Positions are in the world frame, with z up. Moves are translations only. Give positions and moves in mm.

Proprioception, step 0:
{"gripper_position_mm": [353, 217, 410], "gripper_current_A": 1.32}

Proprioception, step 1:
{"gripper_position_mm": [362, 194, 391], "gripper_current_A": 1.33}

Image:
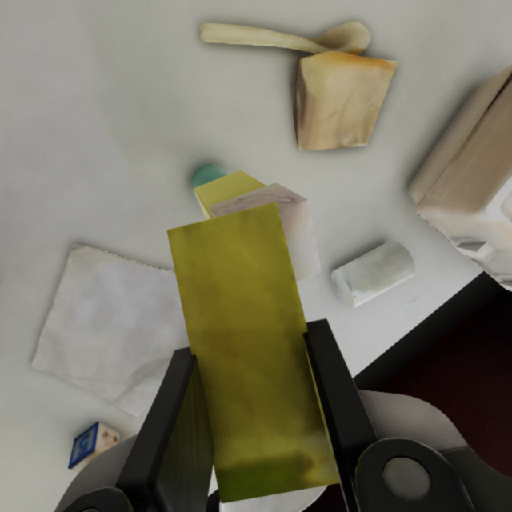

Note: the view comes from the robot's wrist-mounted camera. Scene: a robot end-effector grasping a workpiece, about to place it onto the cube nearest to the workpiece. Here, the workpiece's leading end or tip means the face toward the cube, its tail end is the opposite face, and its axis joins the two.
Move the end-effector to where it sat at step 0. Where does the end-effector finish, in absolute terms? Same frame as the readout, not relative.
[353, 217, 410]
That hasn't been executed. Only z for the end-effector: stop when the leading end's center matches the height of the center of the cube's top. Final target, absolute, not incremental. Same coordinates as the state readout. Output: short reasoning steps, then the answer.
Now at [362, 194, 391]
Move by [0, 0, -16]
x: 362 + 0 = 362
y: 194 + 0 = 194
z: 391 - 16 = 375
=> [362, 194, 375]
